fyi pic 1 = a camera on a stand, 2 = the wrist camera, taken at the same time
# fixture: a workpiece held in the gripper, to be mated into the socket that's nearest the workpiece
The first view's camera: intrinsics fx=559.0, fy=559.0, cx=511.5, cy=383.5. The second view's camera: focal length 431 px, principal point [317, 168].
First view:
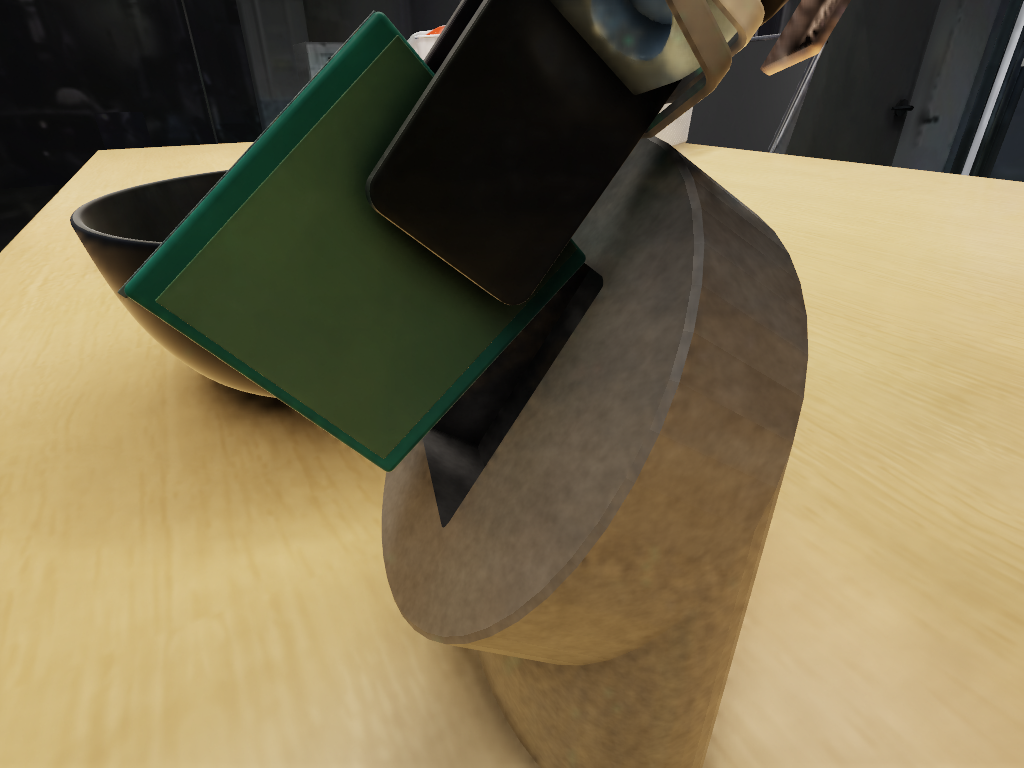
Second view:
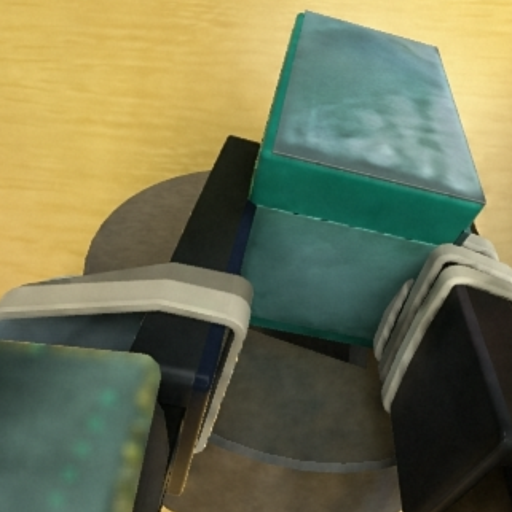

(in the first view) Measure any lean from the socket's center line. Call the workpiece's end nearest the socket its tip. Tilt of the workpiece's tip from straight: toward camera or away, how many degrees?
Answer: Away, 3°
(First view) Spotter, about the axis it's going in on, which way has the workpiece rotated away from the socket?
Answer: Counterclockwise
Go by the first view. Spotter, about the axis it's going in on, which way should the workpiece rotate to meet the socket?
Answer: Clockwise
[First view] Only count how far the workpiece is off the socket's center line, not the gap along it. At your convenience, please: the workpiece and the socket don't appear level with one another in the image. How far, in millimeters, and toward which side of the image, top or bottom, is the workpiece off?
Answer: Toward the top, 2 mm
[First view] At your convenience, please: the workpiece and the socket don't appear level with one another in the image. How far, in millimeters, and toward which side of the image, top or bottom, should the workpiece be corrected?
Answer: Toward the bottom, 2 mm
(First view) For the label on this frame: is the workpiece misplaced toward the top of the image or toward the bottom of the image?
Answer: Top
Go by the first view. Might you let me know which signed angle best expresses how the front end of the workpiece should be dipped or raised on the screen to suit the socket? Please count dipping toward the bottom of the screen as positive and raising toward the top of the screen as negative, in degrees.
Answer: -16°
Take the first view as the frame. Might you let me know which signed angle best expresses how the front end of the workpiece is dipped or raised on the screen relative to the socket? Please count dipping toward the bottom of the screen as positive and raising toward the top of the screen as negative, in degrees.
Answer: +16°
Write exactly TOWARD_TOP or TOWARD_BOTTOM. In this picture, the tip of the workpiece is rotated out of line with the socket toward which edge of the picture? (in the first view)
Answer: TOWARD_BOTTOM
